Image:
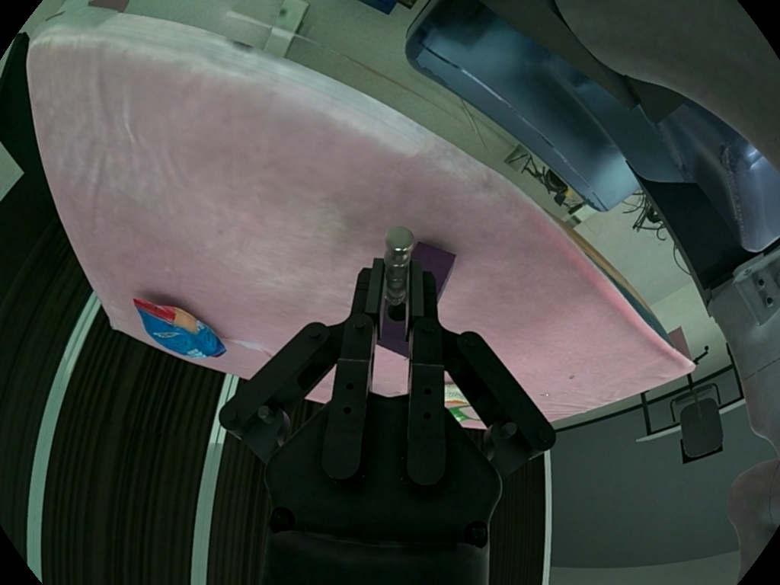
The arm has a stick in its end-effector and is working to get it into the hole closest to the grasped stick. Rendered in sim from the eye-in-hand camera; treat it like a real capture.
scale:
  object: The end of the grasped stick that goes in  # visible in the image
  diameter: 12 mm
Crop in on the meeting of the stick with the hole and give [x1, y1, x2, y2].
[290, 210, 470, 390]
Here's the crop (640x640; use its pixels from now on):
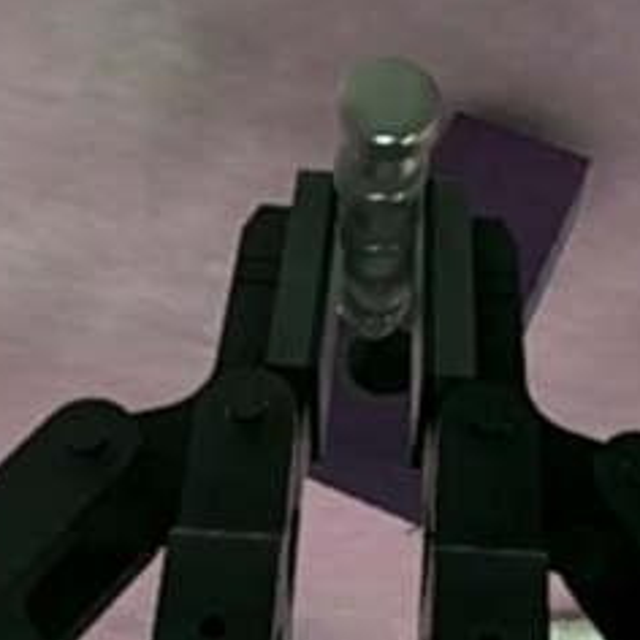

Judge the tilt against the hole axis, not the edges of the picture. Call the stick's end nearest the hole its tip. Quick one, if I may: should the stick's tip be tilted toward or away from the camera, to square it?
Toward

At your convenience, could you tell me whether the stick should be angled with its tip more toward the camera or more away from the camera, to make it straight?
Toward

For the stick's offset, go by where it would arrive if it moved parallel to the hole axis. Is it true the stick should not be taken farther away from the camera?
No

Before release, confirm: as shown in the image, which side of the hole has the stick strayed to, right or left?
Left

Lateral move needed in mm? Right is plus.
2.9 mm
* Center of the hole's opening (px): [385, 360]
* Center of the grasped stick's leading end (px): [373, 318]
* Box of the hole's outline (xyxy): [344, 325, 426, 395]
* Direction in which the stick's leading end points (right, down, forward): [0.01, 0.31, 0.95]
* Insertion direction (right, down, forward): [-0.01, 0.56, 0.83]
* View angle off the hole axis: 31°
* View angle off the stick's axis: 17°
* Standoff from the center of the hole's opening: 3.88 cm
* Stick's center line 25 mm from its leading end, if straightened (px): [376, 234]
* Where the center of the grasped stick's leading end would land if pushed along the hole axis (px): [368, 418]
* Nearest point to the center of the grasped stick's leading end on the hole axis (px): [392, 254]
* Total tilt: 16°
